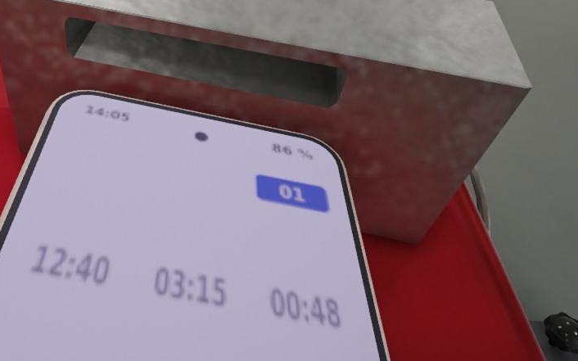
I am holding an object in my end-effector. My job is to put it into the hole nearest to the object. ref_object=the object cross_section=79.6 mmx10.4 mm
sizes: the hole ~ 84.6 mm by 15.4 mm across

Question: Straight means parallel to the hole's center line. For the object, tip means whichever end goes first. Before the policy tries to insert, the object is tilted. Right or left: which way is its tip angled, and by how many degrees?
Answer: Left, 7 degrees
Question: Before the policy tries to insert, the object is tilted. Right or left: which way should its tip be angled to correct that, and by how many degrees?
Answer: Right, 7 degrees
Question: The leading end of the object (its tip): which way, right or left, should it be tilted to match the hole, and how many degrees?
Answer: Right, 7°
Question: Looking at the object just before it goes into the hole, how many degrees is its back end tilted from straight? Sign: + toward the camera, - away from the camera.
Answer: +4°
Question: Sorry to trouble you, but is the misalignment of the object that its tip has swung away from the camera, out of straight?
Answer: Yes
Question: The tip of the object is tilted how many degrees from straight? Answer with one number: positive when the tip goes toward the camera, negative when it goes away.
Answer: -4°
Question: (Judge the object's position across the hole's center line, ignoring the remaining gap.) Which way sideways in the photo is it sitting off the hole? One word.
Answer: right
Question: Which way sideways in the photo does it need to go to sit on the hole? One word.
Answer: left
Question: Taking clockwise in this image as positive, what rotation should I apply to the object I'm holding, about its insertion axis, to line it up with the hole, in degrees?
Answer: -7°
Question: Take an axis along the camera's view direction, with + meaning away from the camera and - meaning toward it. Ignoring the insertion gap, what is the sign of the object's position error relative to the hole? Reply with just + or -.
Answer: +
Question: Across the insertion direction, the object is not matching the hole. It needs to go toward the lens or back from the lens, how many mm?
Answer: Toward the lens, 5.5 mm.
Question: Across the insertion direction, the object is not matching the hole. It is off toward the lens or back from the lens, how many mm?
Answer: Back from the lens, 5.5 mm.
